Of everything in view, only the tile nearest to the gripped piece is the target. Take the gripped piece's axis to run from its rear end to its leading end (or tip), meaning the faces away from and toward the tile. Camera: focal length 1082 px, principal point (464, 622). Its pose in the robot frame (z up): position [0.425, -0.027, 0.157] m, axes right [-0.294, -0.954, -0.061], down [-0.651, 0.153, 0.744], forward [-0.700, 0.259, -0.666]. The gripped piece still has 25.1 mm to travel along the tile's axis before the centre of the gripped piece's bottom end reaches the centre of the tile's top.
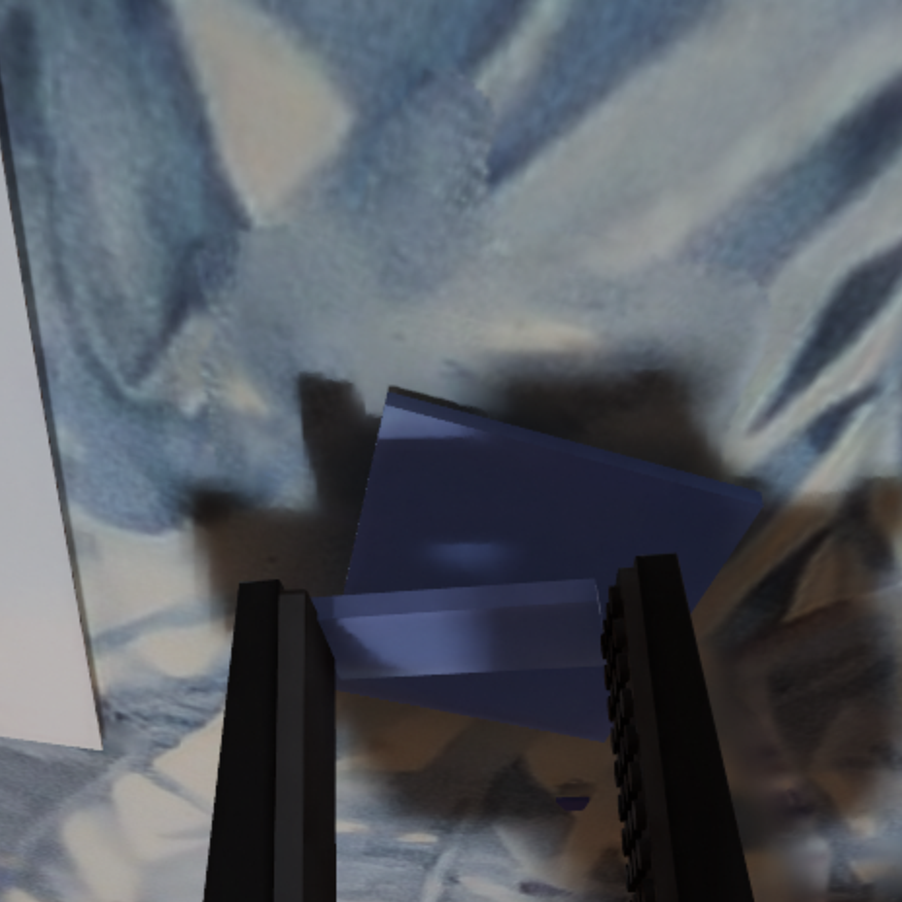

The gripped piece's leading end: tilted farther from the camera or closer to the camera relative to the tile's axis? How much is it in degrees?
17° closer

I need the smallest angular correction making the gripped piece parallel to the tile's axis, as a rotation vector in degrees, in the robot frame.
[-1, 18, 0]

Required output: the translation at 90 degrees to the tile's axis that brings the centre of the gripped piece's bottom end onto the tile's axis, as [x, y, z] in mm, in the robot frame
[-23.7, 0.2, 0.0]

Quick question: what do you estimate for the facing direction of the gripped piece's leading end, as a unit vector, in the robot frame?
[0.31, 0.01, -0.95]

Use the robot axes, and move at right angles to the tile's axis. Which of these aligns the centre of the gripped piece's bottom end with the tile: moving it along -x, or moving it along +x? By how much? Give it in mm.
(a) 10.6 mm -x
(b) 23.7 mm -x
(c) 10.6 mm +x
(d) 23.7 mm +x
b

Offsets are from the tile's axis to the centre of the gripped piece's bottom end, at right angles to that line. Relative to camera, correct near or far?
Far

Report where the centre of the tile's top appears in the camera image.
(519, 602)

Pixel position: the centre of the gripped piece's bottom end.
(467, 622)

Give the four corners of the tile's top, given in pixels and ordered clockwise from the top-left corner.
(384, 404), (769, 494), (616, 745), (319, 687)

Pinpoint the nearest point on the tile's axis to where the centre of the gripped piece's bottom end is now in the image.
(514, 731)

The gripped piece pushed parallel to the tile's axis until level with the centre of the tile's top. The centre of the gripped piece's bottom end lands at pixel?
(477, 491)
